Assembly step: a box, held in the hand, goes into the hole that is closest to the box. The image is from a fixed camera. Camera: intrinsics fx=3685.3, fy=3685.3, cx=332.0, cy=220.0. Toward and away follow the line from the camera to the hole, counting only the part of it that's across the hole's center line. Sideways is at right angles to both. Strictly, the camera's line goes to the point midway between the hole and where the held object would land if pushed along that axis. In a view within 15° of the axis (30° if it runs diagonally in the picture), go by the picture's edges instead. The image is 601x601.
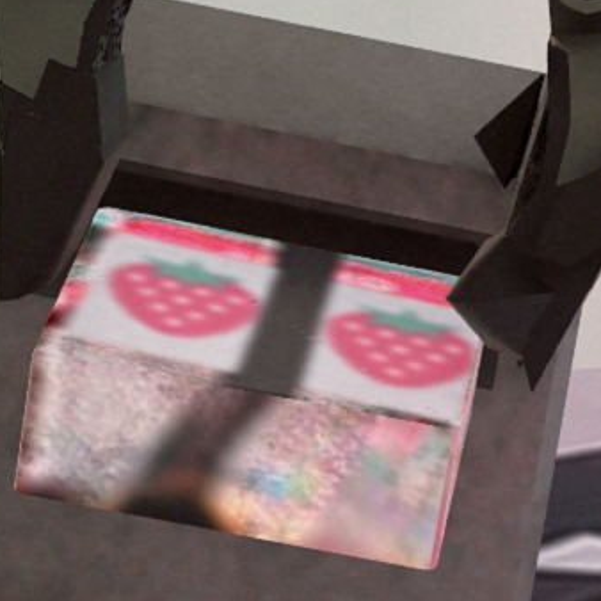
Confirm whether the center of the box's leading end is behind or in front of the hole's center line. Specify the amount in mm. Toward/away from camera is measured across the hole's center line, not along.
behind, 0.6 mm
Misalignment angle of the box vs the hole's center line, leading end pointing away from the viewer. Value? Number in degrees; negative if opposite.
8.2
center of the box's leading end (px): (285, 306)
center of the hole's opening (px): (268, 266)
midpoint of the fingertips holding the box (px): (266, 343)
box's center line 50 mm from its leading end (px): (212, 430)
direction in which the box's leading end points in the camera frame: [0.16, -0.27, 0.95]
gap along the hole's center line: 6.7 mm
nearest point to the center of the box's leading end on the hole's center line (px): (257, 287)
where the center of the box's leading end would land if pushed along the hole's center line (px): (296, 285)
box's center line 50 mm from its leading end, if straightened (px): (197, 483)
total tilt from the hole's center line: 8.3 degrees
